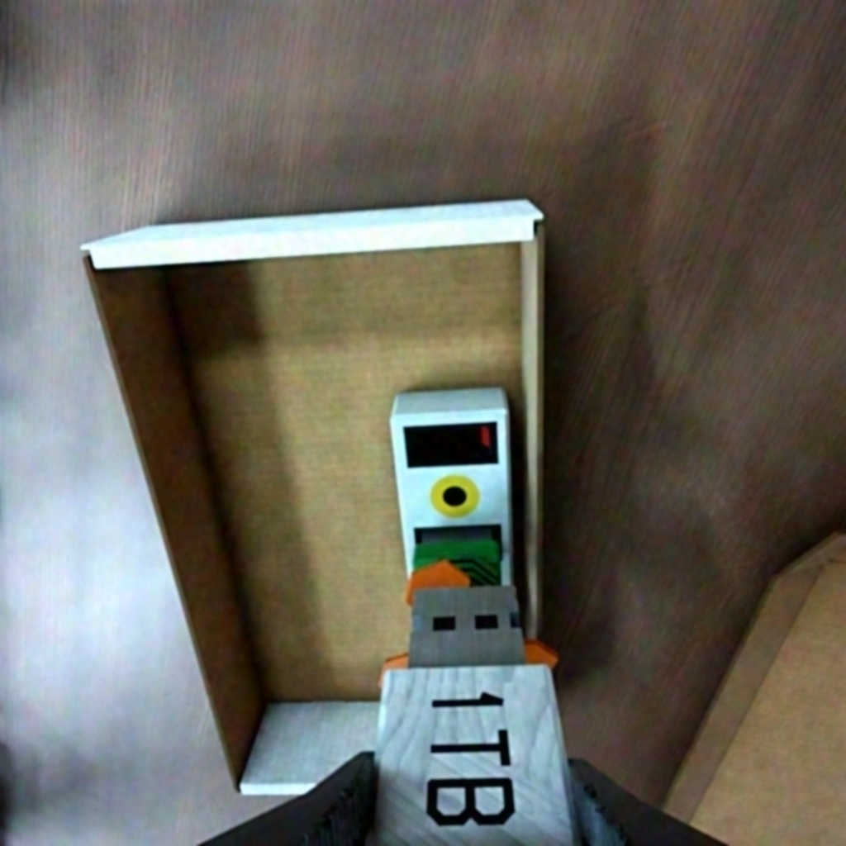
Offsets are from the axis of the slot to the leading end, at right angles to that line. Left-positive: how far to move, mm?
5.4 mm
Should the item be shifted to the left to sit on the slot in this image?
Yes
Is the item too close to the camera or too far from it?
Too far
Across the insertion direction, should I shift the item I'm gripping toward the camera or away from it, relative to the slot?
I should shift it toward the camera.
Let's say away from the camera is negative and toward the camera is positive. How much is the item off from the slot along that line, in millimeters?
-12.2 mm
